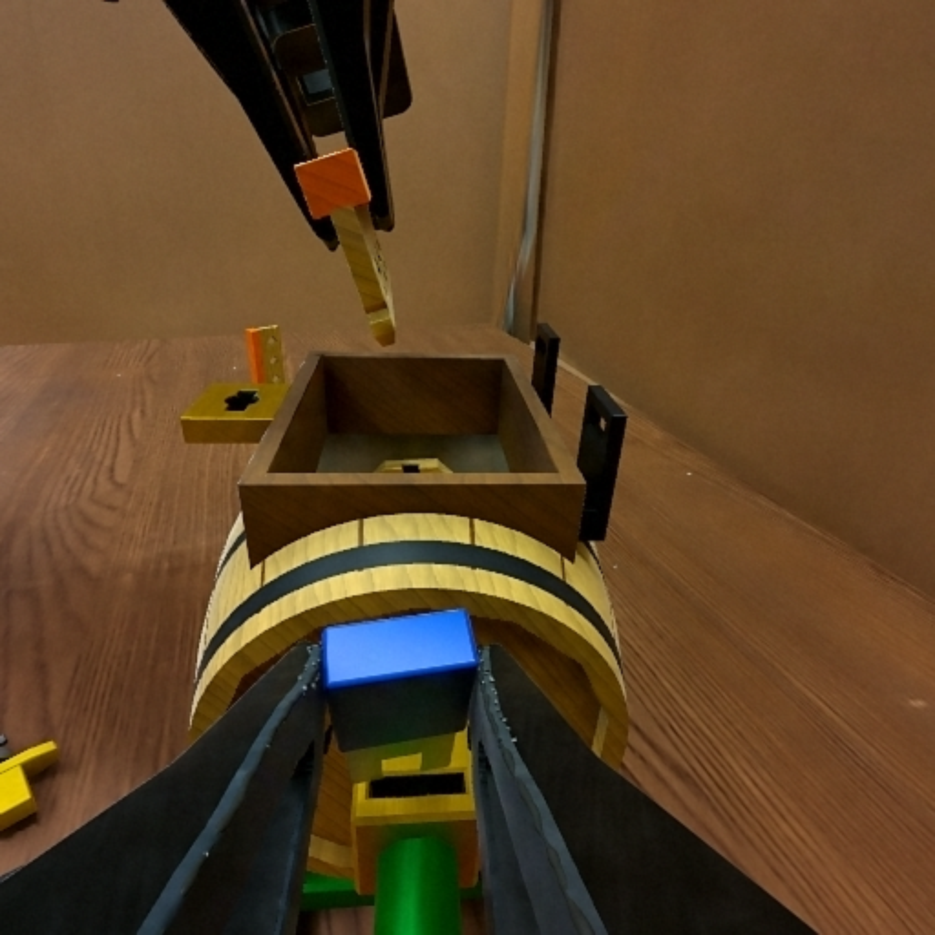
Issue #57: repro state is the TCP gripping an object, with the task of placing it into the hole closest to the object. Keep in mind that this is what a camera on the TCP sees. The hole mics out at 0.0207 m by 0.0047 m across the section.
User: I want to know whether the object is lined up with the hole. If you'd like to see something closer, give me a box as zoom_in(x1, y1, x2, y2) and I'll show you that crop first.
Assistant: zoom_in(160, 490, 590, 920)
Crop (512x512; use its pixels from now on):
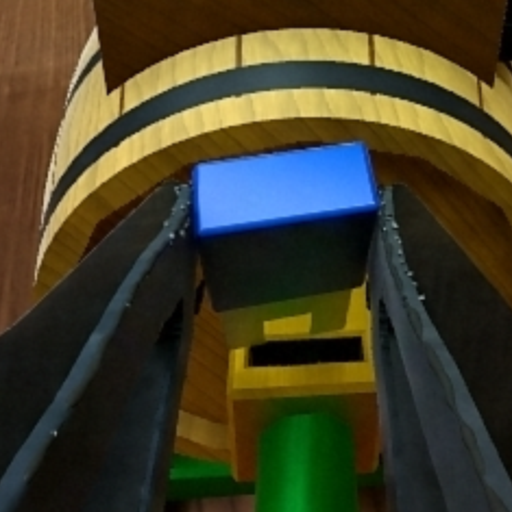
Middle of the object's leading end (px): (286, 333)
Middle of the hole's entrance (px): (306, 348)
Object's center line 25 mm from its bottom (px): (286, 272)
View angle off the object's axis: 19°
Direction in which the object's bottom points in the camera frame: [-0.08, 0.72, 0.69]
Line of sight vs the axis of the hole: 34°
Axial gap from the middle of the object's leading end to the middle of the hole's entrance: 10 mm
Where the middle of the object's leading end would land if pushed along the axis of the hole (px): (286, 370)
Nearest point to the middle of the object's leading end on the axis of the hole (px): (306, 312)

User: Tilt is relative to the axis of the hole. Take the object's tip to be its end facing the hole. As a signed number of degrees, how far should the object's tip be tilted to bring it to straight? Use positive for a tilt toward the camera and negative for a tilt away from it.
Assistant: +17°

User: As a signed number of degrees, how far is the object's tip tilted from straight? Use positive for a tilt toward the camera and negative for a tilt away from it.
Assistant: -17°

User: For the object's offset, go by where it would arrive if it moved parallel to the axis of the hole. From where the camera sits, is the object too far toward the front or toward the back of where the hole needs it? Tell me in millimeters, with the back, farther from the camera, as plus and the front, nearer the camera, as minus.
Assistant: -4 mm

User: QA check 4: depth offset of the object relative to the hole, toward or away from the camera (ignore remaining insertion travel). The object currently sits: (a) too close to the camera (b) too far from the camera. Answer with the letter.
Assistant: a

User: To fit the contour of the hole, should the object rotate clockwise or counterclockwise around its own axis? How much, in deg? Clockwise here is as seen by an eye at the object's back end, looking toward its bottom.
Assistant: Clockwise, 7°

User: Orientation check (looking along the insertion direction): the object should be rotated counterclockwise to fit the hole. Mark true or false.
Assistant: False

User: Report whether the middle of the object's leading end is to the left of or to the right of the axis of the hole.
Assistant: Left

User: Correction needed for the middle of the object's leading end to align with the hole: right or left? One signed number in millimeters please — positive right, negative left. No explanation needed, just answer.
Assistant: 4

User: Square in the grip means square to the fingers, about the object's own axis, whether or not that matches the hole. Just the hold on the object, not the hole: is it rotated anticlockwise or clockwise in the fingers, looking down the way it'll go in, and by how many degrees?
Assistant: Anticlockwise, 10°

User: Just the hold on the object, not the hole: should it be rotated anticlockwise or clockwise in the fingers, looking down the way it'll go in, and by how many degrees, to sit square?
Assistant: Clockwise, 10°
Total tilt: 17°
